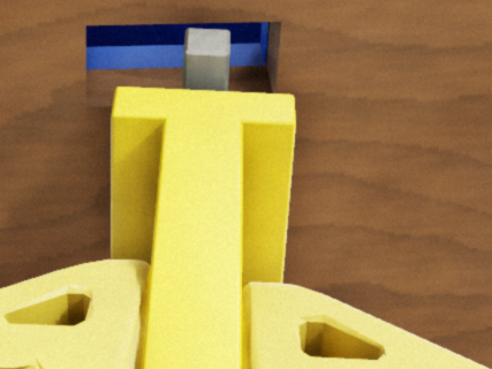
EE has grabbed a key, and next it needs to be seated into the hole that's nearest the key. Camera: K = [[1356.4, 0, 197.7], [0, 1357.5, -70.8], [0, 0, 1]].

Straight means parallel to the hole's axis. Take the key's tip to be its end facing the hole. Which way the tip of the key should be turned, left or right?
It should be turned to the left.

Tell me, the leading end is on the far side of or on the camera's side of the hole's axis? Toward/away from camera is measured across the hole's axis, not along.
Far side

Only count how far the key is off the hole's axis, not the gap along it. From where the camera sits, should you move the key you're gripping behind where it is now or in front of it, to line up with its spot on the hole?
In front

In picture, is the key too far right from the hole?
Yes

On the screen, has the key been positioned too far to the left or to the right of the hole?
It has been positioned too far to the right.

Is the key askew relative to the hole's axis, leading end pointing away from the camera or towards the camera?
Away

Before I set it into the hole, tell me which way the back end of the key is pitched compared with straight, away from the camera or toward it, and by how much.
Toward the camera by 2°

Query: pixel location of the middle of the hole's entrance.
(182, 64)

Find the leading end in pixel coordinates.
(204, 100)

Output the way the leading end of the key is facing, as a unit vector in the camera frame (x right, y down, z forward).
[0.03, -0.49, 0.87]

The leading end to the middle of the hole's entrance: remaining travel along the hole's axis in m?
0.004 m

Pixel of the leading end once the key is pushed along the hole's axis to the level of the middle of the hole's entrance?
(201, 77)
